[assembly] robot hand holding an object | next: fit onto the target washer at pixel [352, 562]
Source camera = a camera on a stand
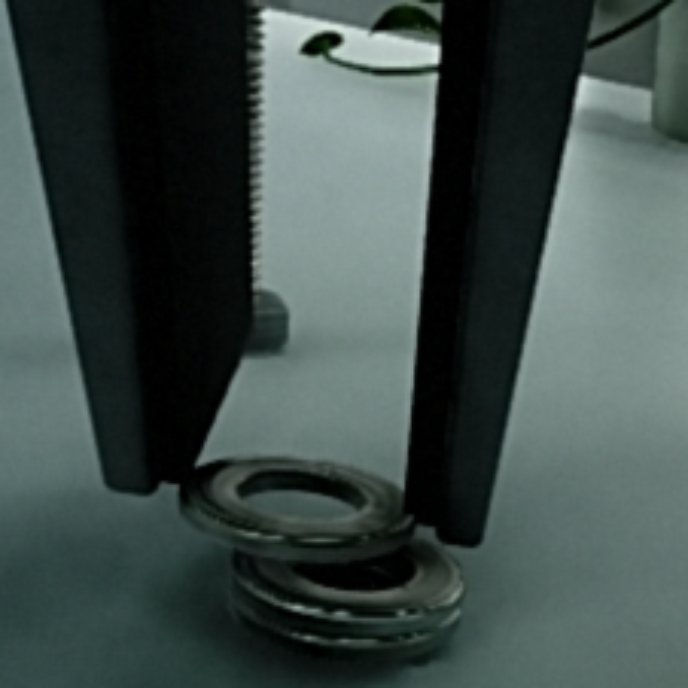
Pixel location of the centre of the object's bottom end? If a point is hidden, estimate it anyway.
(301, 515)
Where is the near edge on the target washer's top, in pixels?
(351, 614)
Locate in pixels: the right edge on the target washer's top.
(467, 573)
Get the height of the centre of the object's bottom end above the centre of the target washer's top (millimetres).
2.1 mm
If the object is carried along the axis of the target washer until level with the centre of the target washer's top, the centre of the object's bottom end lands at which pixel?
(300, 536)
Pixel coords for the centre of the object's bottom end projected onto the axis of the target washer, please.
(353, 540)
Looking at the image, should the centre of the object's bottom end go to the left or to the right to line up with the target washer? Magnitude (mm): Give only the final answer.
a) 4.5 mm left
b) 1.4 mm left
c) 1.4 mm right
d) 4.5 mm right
d
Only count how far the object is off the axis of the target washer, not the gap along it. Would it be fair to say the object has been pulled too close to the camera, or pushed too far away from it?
pushed
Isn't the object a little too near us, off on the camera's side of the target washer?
No
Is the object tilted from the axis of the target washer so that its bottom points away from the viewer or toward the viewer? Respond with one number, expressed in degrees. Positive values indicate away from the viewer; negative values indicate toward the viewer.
0.5
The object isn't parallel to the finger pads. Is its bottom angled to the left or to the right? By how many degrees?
Hard to tell from this view: somewhere between 23.0 degrees left and 8.0 degrees right. I'd look again from closer, or from another side.
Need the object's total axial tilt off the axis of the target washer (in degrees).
0.5 degrees
